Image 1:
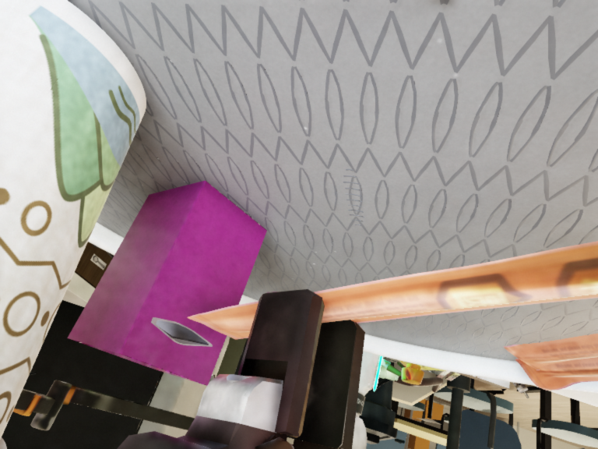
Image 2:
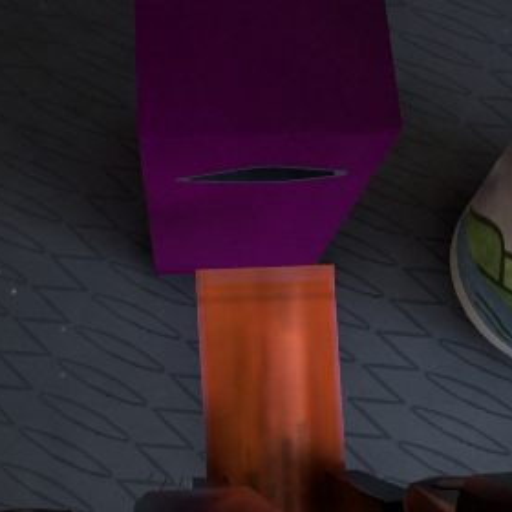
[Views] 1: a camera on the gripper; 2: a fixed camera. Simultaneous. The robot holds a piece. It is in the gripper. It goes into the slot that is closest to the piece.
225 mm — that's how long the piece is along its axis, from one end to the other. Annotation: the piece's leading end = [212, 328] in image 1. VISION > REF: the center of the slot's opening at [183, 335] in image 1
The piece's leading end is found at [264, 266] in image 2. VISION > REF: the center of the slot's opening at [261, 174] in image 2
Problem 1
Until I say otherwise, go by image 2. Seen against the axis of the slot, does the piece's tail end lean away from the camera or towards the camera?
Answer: Away

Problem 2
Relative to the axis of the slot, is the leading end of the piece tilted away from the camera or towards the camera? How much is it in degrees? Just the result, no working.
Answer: Towards, 11°

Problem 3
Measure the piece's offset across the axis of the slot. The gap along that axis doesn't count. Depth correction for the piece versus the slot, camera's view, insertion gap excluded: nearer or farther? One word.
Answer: nearer
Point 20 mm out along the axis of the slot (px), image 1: [212, 340]
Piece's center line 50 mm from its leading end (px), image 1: [316, 313]
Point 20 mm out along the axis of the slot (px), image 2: [269, 276]
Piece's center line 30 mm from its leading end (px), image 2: [273, 427]
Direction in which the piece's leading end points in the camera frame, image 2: [-0.05, -1.00, 0.06]
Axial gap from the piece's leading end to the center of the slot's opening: 16.7 mm
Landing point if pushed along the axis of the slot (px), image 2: [258, 184]
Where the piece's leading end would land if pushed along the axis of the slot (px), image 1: [188, 324]
